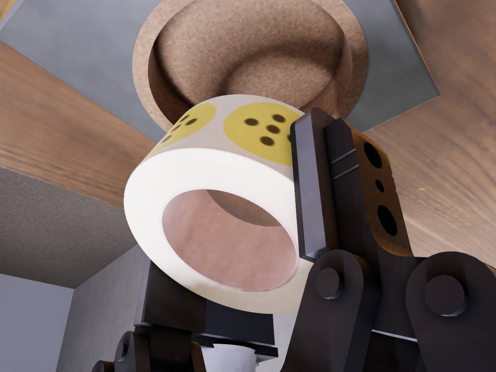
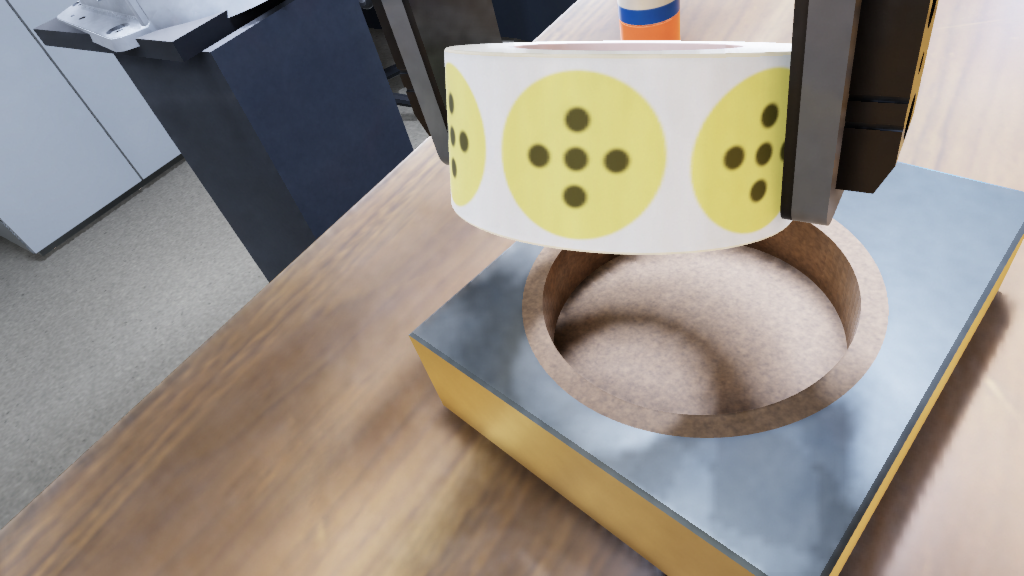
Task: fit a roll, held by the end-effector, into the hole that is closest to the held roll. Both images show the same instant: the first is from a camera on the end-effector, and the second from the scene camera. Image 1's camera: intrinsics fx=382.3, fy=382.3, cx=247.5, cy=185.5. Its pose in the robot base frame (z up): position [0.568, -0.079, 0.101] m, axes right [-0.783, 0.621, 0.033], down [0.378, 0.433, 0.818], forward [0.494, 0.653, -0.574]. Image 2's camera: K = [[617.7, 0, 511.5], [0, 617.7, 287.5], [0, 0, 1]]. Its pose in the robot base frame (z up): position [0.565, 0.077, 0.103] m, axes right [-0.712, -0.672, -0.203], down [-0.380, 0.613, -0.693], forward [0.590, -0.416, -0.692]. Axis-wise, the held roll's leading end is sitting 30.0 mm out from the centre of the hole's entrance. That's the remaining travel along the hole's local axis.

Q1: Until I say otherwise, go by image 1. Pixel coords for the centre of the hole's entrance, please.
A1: [250, 86]
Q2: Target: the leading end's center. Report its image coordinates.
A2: [255, 183]
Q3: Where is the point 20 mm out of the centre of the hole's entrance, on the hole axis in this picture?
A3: [252, 129]
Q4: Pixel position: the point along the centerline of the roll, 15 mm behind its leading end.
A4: [241, 214]
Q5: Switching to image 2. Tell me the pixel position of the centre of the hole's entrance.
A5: [690, 285]
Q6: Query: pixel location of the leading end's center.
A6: [615, 198]
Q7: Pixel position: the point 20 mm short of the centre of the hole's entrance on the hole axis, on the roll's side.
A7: [690, 217]
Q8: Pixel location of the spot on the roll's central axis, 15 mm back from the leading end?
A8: [620, 119]
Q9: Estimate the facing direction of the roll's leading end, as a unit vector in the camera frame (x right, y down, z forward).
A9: [0.01, 0.92, 0.39]
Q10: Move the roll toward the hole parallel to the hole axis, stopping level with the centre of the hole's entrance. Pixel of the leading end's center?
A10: [627, 303]
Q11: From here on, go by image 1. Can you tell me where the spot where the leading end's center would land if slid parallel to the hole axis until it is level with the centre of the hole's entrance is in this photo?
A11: [252, 117]
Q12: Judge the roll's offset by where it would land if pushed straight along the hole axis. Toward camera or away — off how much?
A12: 14.9 mm away from the camera.
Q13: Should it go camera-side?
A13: Yes.
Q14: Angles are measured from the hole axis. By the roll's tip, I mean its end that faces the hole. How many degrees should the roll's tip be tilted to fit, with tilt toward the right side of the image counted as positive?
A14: -19°
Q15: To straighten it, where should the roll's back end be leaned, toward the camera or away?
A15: It should be leaned away from the camera.
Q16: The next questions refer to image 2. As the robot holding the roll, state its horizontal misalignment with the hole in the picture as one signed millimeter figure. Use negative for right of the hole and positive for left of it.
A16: +14.1 mm
